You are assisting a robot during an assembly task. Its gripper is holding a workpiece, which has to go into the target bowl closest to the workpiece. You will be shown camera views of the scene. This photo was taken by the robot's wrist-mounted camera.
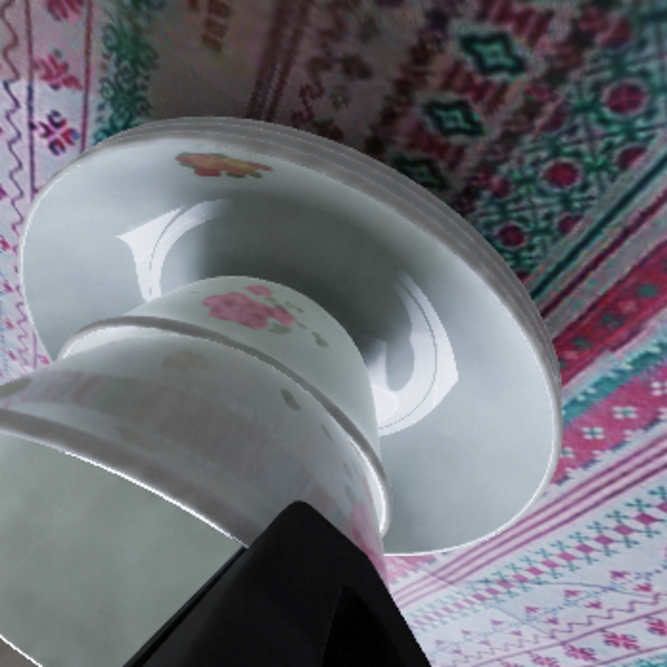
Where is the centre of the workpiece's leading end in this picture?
(234, 422)
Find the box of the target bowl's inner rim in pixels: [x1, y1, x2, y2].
[64, 329, 377, 557]
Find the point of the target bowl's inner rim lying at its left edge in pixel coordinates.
(62, 374)
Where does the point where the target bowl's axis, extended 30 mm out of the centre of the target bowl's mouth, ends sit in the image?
(159, 548)
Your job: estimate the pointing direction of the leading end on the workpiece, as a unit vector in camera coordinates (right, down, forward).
[0.37, -0.58, 0.72]
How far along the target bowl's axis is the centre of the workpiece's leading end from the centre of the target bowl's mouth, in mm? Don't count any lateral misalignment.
6 mm
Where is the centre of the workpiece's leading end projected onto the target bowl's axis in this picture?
(201, 474)
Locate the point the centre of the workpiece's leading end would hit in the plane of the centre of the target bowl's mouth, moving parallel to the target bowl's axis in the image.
(243, 405)
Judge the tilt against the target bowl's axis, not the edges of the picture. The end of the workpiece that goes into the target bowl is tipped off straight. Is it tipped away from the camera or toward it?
away
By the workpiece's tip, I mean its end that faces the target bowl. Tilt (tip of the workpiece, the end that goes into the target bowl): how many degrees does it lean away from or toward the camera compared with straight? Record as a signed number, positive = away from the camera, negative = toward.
5°
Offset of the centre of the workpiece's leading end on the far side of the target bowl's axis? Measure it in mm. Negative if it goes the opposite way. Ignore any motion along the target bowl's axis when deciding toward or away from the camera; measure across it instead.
-34
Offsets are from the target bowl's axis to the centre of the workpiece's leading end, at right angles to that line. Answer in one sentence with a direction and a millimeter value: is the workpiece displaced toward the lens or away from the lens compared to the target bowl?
It is displaced 34 mm toward the lens.
